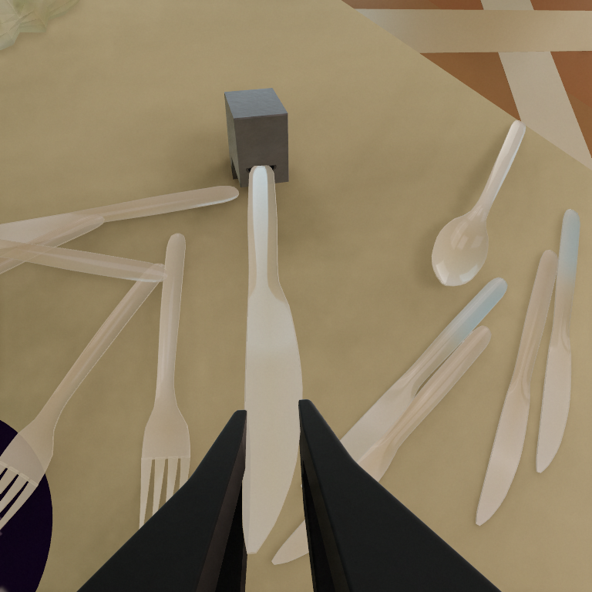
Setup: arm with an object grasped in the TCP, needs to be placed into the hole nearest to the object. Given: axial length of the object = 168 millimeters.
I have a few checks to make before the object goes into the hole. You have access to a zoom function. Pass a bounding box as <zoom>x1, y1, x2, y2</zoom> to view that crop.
<zoom>210, 140, 310, 240</zoom>
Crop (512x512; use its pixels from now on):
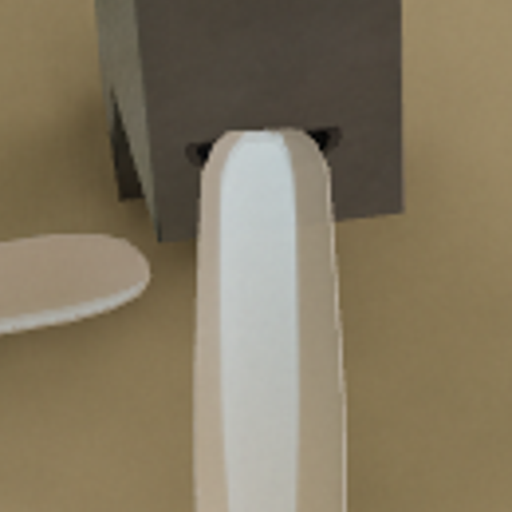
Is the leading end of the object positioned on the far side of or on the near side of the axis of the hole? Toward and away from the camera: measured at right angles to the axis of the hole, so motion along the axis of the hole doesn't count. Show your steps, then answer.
Leading end at (264, 132), hole at (264, 156)
Gap along the axis ≈ 1.1 mm
Pushed straight in, it lands at (262, 126)
Its miss has a component of 28.2 px to the near side
Scale that way ≈ 9.57 px/mm
Offset = 28.2 / 9.57 = 2.9 mm
Answer: near side
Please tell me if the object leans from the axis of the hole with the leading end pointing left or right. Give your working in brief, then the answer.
Leading end at (264, 132)
50 mm back along its center line: (275, 429)
If it were straight, that would be at (378, 420)
The difference has a component of 98.2 px left
At about 12.55 px/mm, that's 98.2 / 12.55 = 7.8 mm
Its tail end leans asin(7.8 / 50) = 9° that way, so its leading end points right
Answer: right
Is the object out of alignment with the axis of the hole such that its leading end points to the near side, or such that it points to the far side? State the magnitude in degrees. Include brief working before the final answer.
Leading end at (264, 132)
50 mm back along its center line: (275, 429)
If it were straight, that would be at (378, 420)
The difference has a component of 25.6 px to the near side
At about 10.46 px/mm, that's 25.6 / 10.46 = 2.4 mm
Its tail end leans asin(2.4 / 50) = 3° that way, so its leading end points to the far side
Answer: far side, 3 degrees
